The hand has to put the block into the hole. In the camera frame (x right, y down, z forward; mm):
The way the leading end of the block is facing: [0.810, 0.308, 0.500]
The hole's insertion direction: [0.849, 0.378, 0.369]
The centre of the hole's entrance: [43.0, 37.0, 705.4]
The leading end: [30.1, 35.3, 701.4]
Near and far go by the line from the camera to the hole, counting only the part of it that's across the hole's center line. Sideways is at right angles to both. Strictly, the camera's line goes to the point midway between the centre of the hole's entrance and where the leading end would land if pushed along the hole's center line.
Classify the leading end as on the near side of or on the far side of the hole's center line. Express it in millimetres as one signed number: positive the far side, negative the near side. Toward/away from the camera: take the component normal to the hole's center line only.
1.0
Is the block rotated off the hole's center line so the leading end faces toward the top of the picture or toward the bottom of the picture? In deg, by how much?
3° up
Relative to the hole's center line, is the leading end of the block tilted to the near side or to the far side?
far side
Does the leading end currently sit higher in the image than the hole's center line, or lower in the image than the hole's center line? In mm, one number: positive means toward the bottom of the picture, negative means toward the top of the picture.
3.7
